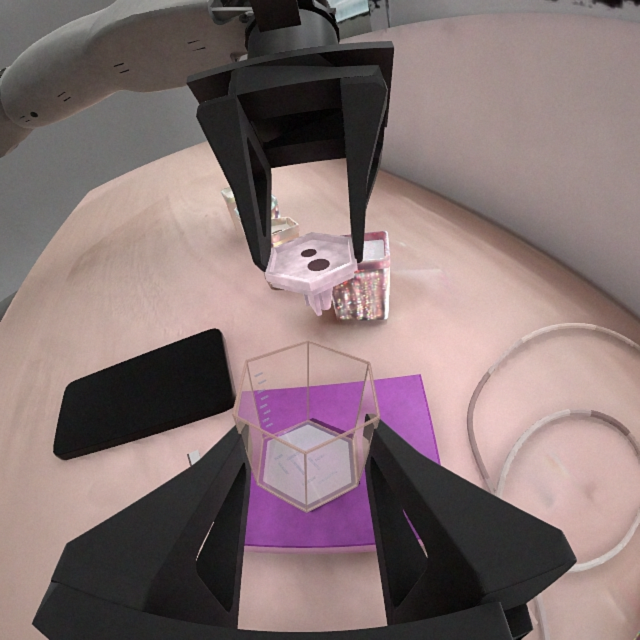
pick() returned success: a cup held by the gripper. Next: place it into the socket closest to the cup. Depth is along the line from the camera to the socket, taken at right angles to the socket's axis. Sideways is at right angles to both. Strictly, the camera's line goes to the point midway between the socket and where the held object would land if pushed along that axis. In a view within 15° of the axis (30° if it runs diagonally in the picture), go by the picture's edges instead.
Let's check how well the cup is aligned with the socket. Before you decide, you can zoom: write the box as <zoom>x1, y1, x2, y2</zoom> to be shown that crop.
<zoom>200, 370, 420, 590</zoom>
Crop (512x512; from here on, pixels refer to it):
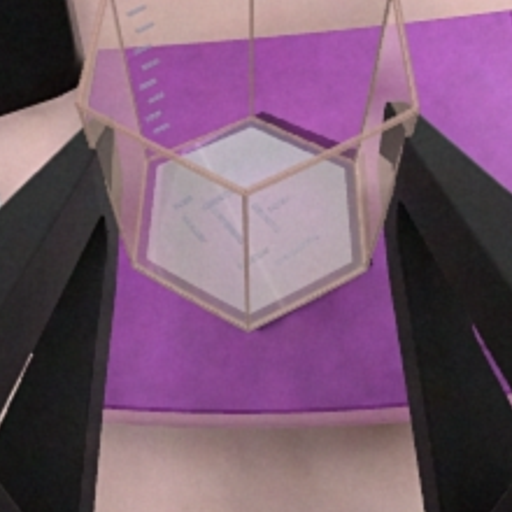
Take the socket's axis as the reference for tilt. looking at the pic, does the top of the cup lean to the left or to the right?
right
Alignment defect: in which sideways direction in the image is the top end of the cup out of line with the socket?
Right
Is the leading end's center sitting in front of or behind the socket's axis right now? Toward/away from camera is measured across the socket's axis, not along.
in front
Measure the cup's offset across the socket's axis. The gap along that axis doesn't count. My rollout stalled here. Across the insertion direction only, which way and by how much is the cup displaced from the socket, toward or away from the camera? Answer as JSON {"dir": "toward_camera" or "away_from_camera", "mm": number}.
{"dir": "toward_camera", "mm": 4.9}
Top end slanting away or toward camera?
away
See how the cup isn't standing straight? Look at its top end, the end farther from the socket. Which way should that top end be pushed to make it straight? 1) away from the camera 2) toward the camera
2
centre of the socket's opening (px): (261, 214)
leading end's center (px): (250, 216)
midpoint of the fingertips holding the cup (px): (247, 144)
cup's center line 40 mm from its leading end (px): (249, 58)
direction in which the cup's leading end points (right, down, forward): [-0.02, 0.83, 0.55]
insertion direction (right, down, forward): [0.15, 0.73, 0.67]
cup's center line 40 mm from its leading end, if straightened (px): (192, 98)
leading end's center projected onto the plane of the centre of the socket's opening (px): (262, 240)
